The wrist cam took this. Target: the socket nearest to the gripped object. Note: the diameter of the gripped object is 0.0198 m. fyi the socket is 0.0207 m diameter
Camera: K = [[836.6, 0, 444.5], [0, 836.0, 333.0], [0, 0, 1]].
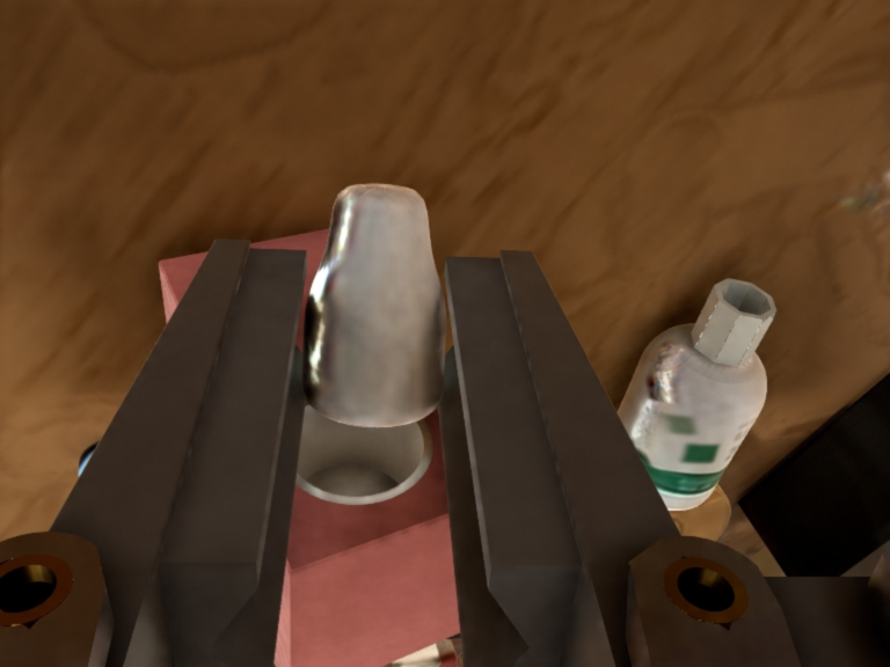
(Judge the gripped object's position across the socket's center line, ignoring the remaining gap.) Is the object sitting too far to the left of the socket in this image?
No

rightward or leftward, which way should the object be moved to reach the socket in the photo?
leftward

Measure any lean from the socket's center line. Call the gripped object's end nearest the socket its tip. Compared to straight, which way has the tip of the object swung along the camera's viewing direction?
Toward the camera

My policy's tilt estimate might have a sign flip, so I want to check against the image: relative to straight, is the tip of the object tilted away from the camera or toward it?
The tip is tilted toward the camera.

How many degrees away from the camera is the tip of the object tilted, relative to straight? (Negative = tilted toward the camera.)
-22.3°

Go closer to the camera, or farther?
Farther.

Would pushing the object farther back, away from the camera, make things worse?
No

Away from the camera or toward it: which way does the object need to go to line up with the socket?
away
